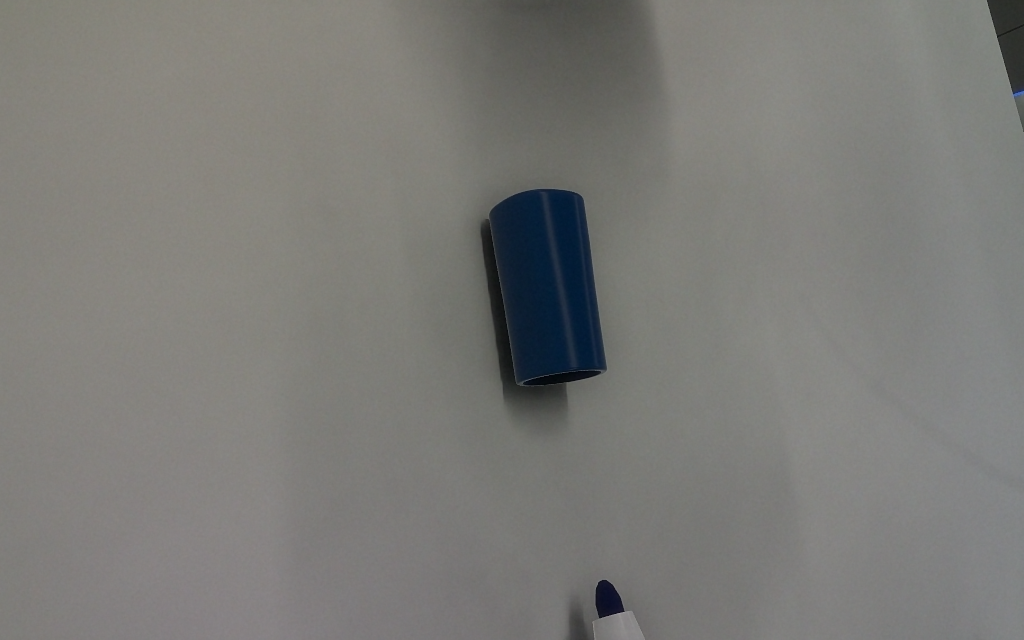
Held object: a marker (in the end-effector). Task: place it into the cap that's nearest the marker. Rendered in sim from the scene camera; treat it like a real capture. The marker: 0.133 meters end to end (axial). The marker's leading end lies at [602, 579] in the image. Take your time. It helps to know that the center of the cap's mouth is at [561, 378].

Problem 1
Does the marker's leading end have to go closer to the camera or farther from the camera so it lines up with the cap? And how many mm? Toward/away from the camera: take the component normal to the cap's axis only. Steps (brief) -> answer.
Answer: Leading end at [602, 579], cap at [561, 378]
Gap along the axis ≈ 34.6 mm
Pushed straight in, it lands at [571, 377]
Its miss has a component of 0.6 px farther from the camera
Scale that way ≈ 0.69 px/mm
Offset = 0.6 / 0.69 = 0.9 mm
Final answer: 0.9 mm closer
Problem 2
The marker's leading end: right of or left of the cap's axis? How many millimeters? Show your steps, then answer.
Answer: Leading end at [602, 579], cap at [561, 378]
Gap along the axis ≈ 34.6 mm
Pushed straight in, it lands at [571, 377]
Its miss has a component of 9.4 px right
Scale that way ≈ 5.69 px/mm
Offset = 9.4 / 5.69 = 1.7 mm
Final answer: 1.7 mm right
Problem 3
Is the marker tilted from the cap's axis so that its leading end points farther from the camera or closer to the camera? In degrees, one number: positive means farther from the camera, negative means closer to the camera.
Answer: +13
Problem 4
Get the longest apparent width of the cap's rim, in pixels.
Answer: 78
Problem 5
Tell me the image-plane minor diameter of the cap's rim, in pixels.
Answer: 10
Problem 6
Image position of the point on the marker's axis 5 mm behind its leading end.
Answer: [610, 610]
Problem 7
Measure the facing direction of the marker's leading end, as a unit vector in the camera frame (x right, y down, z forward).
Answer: [-0.24, -0.88, 0.41]
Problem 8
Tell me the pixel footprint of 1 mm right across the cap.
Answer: 5.7
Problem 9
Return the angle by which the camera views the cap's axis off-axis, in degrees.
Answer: 83
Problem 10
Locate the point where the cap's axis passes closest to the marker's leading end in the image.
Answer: [592, 581]
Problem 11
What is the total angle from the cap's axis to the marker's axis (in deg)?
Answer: 15
